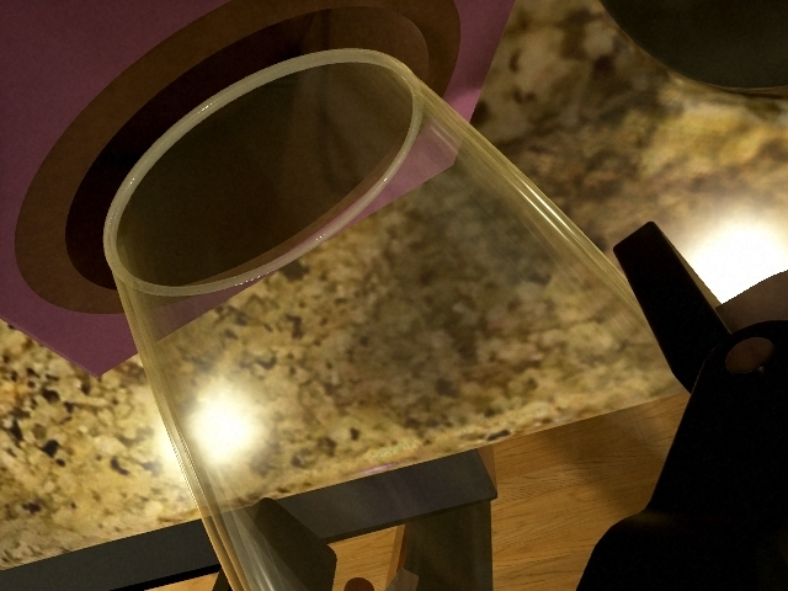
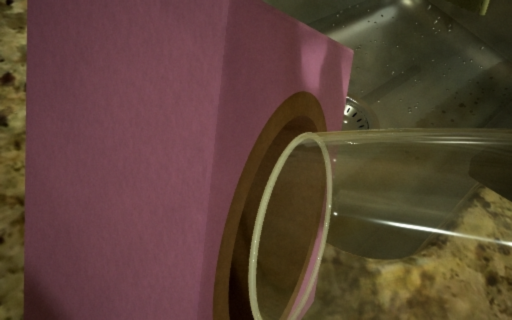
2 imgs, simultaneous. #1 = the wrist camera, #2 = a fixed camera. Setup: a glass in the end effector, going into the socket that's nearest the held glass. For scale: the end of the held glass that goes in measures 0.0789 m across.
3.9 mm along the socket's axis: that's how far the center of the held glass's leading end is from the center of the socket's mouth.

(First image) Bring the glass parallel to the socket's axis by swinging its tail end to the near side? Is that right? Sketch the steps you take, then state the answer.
If it were straight, the glass would be seen about 66° from end-on
It's seen about 62° from end-on
Its tail end leans 66 - 62 = 4° to the near side, so its leading end points to the far side
Answer: no

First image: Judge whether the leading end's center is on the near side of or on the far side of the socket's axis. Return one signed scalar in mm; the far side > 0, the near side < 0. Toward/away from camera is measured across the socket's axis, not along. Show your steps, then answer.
The first image: leading end at [274, 185], socket at [265, 170]
The second image: leading end at [295, 231], socket at [285, 229]
Let g be the gap along the axis, d the offset away from the first image's camera, and s the offset to the right in the first image
s ≈ -0.3 mm
In the first image it looks 3.3 mm out along the axis: 0.9 g + 0.43 d = 3.3
In the second image it looks -0.2 mm across the axis (down is positive): 0.83 d - 0.55 s = -0.2
Solving: g = 3.9 mm, d = -0.4 mm
Answer: -0.4

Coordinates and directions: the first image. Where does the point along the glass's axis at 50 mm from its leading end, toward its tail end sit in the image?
[414, 397]

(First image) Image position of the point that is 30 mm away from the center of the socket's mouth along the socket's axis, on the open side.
[350, 289]

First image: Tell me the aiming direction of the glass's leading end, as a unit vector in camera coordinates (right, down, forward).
[-0.54, -0.80, 0.26]

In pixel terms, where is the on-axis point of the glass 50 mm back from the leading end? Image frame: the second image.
[455, 268]

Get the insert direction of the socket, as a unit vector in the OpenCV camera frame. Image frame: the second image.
[-0.90, -0.19, 0.40]

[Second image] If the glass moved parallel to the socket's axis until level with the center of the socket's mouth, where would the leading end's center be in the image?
[285, 228]

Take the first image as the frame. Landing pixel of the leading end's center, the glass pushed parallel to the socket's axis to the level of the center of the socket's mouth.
[264, 170]

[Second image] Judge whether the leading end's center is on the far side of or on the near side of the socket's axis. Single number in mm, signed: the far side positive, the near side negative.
-0.5

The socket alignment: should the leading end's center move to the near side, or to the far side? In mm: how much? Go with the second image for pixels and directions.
far side, 0.5 mm
